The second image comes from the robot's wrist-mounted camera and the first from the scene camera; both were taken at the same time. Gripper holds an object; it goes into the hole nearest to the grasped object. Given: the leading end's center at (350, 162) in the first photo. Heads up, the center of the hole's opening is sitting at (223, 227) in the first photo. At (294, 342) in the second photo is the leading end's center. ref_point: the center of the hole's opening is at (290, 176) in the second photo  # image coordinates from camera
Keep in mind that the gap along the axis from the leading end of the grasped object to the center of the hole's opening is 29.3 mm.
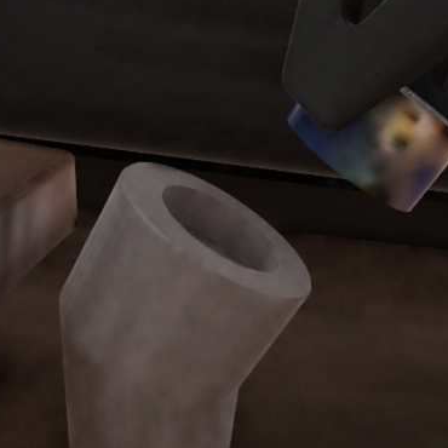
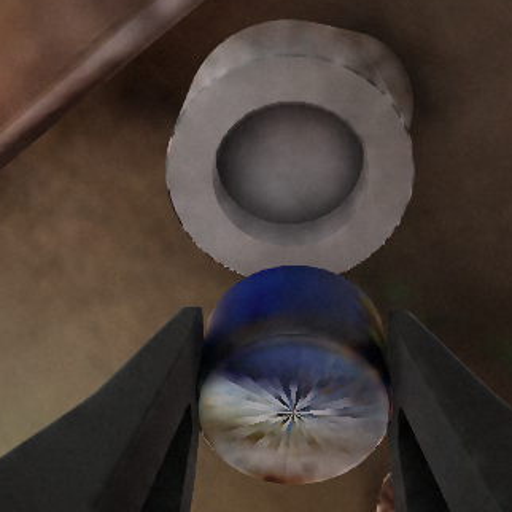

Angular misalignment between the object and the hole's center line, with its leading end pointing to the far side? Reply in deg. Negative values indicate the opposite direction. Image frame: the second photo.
-1

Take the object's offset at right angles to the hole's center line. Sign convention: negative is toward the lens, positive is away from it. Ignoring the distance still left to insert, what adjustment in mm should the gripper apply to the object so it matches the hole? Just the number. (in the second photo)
-18

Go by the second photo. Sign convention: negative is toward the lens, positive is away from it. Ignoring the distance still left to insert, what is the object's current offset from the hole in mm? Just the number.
18
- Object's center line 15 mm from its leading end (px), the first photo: (400, 93)
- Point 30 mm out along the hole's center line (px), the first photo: (297, 110)
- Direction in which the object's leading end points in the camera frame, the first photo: [-0.55, 0.69, 0.48]
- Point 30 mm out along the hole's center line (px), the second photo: (294, 251)
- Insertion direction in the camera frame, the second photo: [-0.02, -0.34, 0.94]
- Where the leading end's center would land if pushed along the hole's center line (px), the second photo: (290, 254)
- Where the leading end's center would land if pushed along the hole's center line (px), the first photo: (269, 277)
